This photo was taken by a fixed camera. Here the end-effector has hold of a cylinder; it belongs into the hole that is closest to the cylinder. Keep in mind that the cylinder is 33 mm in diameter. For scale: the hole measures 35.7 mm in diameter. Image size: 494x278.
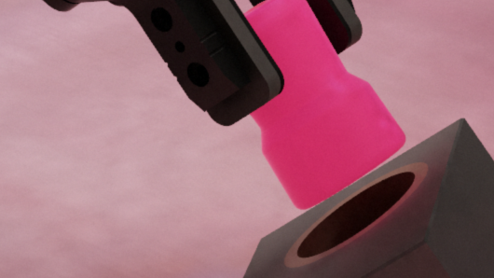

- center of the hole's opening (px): (355, 214)
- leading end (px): (354, 177)
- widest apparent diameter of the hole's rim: 142 px
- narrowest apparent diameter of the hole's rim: 32 px
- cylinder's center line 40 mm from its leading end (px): (266, 43)
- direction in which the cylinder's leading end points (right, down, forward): [0.55, 0.84, 0.01]
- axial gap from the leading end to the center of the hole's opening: 8 mm
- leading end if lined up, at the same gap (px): (337, 188)
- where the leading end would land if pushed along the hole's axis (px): (372, 203)
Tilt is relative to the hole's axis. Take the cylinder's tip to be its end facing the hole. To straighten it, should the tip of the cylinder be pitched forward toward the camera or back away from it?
The tip should be pitched back away from the camera.
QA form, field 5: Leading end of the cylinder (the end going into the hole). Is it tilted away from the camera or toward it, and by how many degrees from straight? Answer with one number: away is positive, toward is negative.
-8.8°
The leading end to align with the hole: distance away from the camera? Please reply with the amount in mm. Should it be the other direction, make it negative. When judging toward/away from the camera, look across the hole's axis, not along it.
1
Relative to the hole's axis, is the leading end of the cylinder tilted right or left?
left
